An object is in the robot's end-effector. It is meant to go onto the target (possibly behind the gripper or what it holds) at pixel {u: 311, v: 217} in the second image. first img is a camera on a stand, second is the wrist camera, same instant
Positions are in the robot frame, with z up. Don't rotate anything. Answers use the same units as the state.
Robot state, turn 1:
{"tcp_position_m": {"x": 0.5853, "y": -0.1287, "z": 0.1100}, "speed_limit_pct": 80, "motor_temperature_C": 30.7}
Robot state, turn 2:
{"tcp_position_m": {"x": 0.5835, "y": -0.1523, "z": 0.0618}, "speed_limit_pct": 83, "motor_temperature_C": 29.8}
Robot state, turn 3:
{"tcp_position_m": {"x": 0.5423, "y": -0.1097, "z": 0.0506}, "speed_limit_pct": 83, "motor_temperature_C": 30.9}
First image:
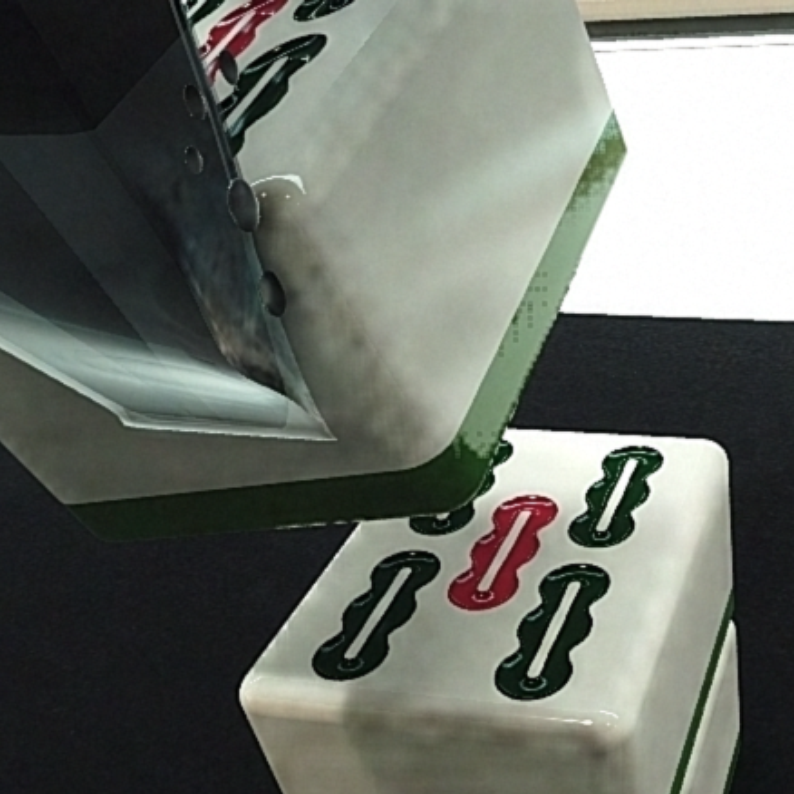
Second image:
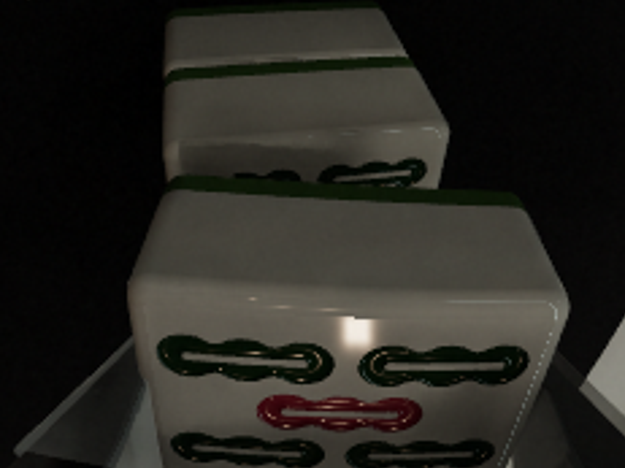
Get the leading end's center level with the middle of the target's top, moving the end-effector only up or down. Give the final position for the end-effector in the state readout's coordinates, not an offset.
{"x": 0.5423, "y": -0.1097, "z": 0.0309}
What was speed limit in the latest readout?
83%
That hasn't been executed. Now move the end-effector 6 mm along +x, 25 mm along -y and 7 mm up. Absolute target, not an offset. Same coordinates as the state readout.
{"x": 0.5483, "y": -0.1347, "z": 0.0576}
